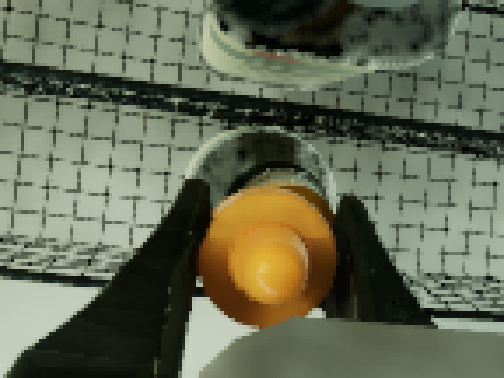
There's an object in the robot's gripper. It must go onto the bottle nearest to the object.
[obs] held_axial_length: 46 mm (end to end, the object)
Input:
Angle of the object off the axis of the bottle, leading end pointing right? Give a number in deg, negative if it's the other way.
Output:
3
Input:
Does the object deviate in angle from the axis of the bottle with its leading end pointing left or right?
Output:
right
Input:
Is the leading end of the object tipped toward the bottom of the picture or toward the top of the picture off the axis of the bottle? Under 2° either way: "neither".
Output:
down
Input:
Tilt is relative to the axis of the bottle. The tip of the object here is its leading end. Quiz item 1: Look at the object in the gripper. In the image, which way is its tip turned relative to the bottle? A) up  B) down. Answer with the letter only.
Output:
B
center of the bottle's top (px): (290, 229)
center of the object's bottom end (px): (264, 251)
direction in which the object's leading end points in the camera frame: [-0.20, 0.05, 0.98]
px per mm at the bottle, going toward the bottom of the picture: 3.6
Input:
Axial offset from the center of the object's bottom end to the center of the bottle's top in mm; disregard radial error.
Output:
Hard to tell when looking along the axis: probably 15 to 37 mm. A look from the side would help.
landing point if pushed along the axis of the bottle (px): (254, 236)
